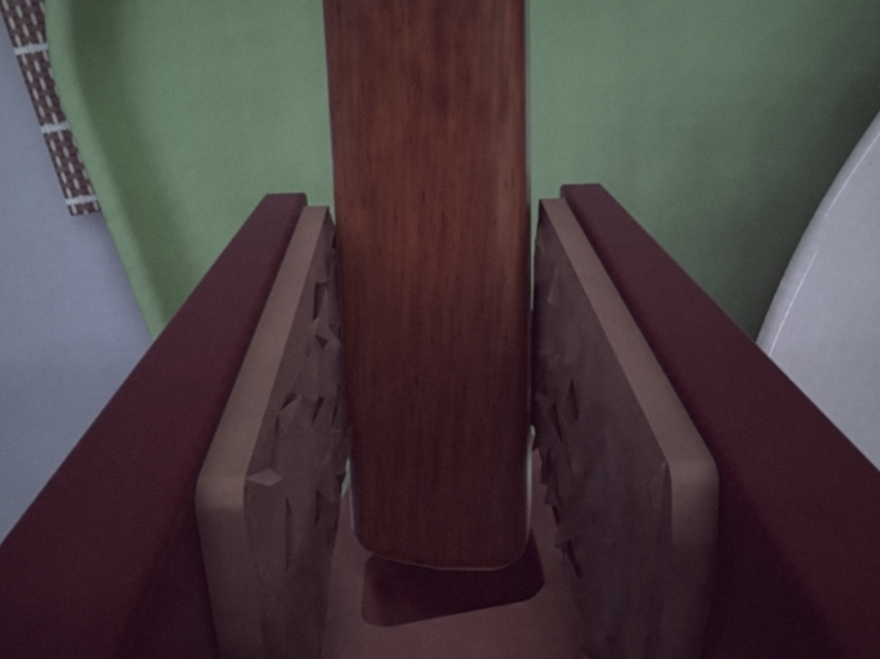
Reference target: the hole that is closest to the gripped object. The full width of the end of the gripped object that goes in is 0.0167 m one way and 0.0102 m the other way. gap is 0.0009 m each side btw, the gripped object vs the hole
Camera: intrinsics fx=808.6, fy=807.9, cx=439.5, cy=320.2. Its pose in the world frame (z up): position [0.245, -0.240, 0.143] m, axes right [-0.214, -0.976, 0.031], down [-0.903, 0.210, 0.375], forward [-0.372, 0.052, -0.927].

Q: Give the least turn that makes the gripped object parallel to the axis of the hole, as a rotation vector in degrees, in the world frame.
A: [0, 0, 11]

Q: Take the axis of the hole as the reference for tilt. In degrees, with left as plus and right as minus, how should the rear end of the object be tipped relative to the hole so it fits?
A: +10.7°

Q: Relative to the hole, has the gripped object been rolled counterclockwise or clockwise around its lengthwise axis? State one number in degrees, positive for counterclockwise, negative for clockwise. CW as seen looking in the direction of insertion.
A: -10.9

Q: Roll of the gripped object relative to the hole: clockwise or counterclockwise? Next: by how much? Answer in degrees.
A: 10.9 deg clockwise

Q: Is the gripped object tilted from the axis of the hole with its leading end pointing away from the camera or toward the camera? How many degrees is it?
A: 1.9 deg away

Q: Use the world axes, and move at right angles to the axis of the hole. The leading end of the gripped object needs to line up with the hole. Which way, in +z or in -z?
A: -z

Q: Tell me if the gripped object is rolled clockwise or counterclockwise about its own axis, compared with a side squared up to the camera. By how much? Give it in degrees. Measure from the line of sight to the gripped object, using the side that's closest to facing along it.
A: 10.0 deg clockwise

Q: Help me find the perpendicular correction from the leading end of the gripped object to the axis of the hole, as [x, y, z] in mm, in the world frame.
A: [0.0, 0.3, -0.7]

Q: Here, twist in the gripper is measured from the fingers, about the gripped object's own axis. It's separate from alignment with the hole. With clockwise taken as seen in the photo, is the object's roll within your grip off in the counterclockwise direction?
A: No

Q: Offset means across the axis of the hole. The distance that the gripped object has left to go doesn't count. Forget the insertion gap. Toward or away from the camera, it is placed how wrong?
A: Too much toward the camera

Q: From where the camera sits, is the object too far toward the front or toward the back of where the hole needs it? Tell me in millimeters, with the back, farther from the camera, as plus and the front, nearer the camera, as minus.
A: -0.8 mm

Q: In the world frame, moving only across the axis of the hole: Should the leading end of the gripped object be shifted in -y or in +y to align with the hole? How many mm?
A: 0.3 mm +y
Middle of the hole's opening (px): [451, 572]
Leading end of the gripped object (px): [445, 546]
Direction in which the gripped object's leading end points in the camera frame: [0.03, 0.92, 0.38]
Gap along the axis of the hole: 3.9 mm
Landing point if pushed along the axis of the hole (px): [453, 577]
